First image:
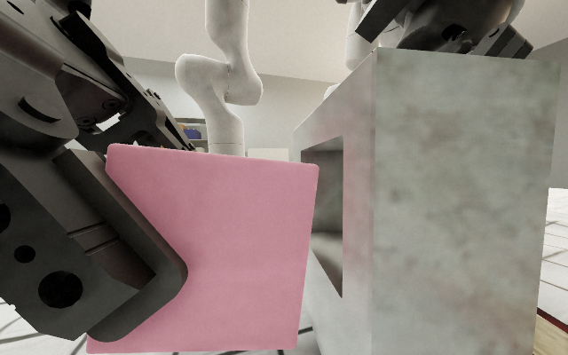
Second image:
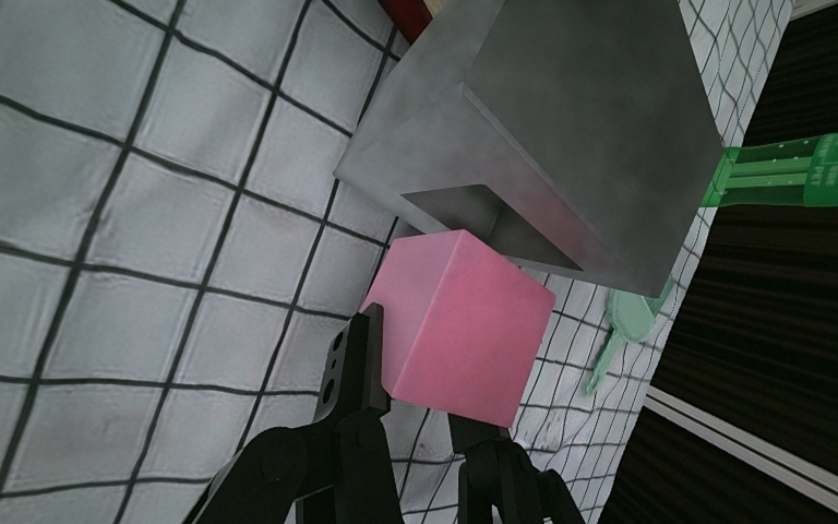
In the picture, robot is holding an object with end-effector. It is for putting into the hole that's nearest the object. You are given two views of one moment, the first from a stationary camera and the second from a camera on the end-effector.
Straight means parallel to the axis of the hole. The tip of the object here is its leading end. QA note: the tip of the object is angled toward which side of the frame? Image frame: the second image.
Left

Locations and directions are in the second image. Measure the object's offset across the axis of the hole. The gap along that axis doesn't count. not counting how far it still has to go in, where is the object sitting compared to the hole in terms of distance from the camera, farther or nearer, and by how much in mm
farther, 11.6 mm

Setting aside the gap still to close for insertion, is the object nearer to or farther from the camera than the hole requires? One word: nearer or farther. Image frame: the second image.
farther

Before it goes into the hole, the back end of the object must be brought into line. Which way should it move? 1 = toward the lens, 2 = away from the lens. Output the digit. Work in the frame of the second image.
2

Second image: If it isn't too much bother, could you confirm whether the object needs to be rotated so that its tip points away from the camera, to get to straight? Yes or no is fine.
No
